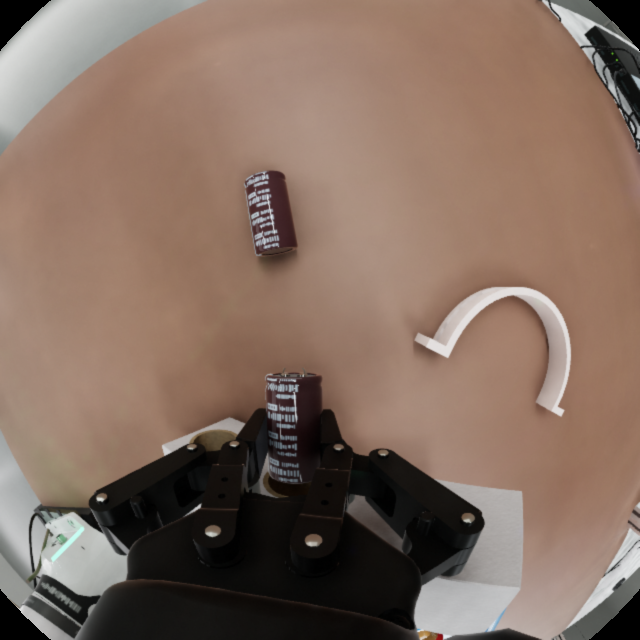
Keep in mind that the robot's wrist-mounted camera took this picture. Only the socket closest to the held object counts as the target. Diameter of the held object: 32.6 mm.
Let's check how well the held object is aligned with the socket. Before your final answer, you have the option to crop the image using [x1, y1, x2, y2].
[200, 320, 430, 550]
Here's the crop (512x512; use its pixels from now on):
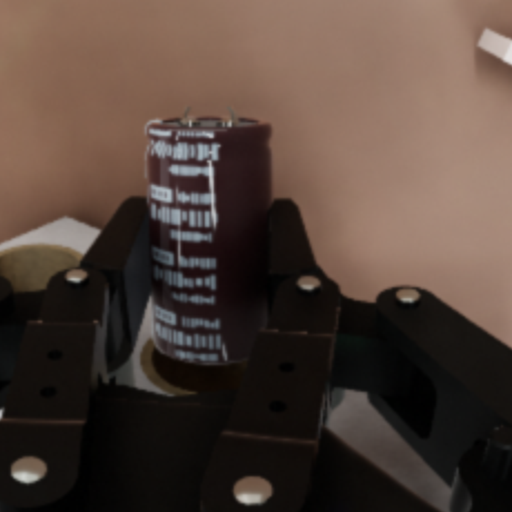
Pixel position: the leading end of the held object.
x=213, y=340
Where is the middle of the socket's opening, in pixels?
x=213, y=355
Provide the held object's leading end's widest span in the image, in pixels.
120
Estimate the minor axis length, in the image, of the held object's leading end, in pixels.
48
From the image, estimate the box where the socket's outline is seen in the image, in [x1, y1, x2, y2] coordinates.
[151, 321, 276, 393]
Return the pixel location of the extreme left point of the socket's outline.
x=151, y=356
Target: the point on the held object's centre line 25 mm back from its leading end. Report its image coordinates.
x=211, y=255
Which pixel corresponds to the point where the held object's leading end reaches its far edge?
x=212, y=318
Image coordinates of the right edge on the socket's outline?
x=275, y=351
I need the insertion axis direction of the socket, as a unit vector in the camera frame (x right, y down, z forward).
[0.01, 0.99, 0.11]
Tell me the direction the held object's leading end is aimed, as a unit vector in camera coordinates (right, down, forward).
[0.01, 1.00, -0.10]
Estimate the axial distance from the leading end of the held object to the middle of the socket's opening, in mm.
5
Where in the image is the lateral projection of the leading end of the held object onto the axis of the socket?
x=212, y=340
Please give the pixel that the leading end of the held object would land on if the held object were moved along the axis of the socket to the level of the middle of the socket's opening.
x=214, y=355
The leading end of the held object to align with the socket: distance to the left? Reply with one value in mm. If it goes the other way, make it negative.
0
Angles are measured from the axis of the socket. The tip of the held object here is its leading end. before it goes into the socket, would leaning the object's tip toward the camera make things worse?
yes
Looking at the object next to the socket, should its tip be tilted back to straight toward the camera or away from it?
Its tip should be tilted back away from the camera.
